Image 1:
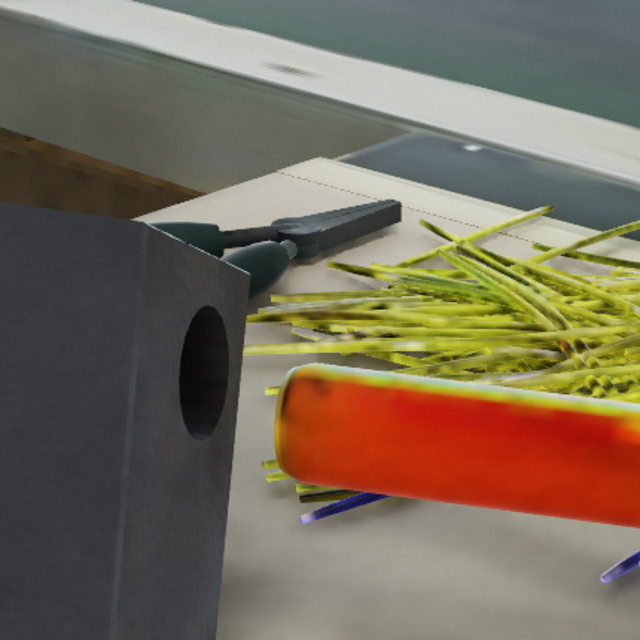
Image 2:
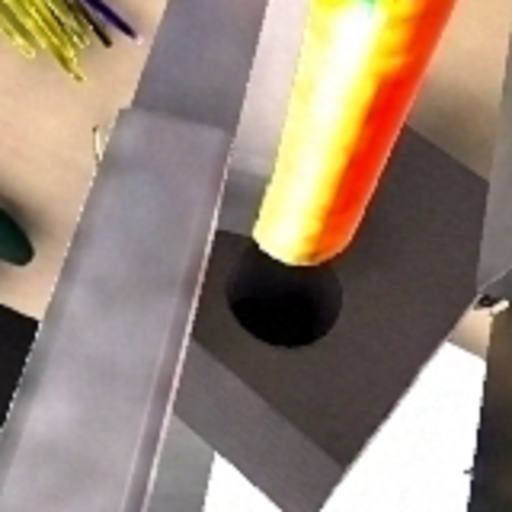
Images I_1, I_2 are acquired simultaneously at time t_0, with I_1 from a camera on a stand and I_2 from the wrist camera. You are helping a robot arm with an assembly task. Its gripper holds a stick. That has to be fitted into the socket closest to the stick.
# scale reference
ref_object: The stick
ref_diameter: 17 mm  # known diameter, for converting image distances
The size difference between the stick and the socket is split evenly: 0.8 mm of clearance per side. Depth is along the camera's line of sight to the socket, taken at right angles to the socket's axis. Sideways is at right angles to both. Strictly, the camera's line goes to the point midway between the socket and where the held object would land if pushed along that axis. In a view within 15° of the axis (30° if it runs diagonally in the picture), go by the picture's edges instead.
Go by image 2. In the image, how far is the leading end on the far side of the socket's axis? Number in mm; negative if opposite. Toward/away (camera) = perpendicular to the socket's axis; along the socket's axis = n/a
5.7

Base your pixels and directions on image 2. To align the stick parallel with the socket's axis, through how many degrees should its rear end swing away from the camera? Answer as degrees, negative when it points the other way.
1
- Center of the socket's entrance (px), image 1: [205, 373]
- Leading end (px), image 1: [291, 421]
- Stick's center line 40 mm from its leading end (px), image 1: [566, 457]
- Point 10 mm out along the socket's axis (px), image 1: [274, 384]
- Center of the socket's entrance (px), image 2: [284, 291]
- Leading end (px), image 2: [297, 220]
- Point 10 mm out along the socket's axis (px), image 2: [295, 260]
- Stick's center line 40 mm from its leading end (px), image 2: [353, 58]
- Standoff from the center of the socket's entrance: 11.9 mm
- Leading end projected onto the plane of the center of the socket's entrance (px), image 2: [284, 257]
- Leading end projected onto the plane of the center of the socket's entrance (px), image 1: [211, 409]
